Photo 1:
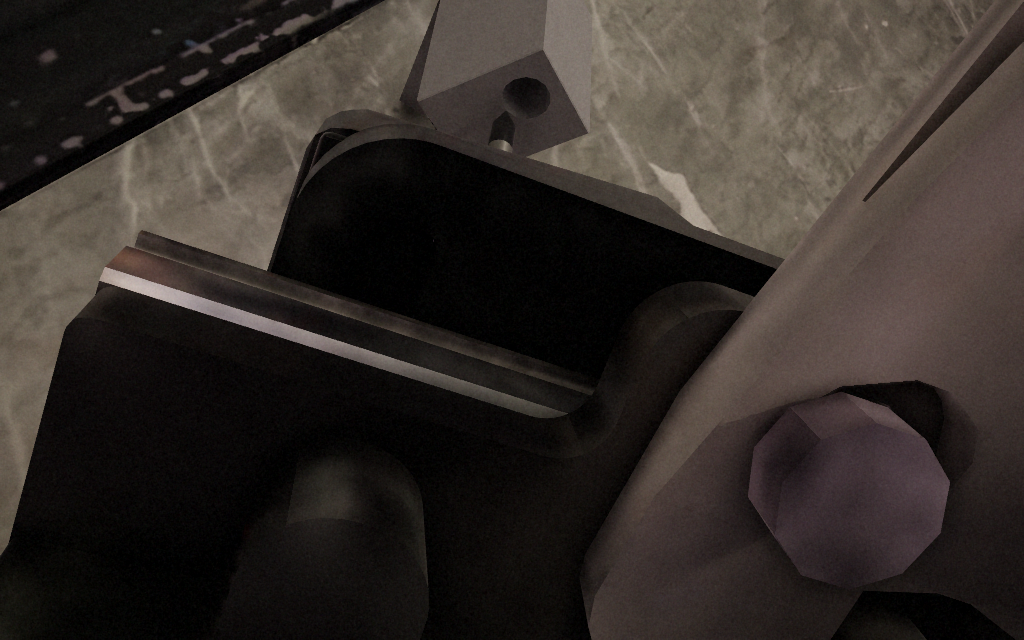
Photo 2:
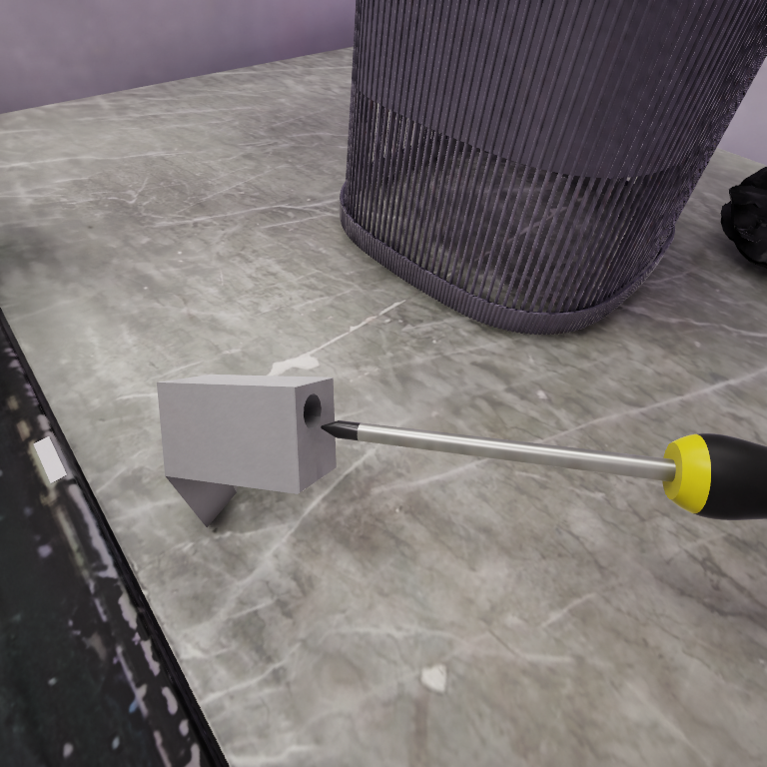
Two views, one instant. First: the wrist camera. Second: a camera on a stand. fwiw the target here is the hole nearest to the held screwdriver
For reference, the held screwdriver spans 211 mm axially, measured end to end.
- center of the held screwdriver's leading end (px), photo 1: (506, 112)
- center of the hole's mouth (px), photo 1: (526, 98)
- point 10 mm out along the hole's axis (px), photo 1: (523, 121)
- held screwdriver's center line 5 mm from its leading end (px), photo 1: (503, 125)
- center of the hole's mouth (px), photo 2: (312, 411)
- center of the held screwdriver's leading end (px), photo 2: (321, 427)
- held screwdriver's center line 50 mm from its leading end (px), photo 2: (472, 445)
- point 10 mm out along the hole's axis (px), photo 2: (339, 413)
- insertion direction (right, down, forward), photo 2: [-0.94, -0.03, 0.35]
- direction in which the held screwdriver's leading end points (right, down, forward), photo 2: [-0.95, -0.08, 0.30]
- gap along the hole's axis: 3.3 mm
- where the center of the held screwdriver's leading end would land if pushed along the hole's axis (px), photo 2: (312, 426)
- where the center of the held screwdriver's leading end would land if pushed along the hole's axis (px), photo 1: (507, 104)

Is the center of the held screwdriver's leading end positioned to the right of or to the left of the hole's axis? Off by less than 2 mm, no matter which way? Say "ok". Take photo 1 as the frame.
left

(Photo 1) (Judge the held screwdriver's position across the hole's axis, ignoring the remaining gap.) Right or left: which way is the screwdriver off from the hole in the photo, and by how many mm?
Left, 4.4 mm

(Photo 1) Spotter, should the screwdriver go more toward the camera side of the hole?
Yes

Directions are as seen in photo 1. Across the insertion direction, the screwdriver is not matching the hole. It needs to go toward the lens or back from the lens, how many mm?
Toward the lens, 2.5 mm.

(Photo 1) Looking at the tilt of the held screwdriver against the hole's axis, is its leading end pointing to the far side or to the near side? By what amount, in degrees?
near side, 4°
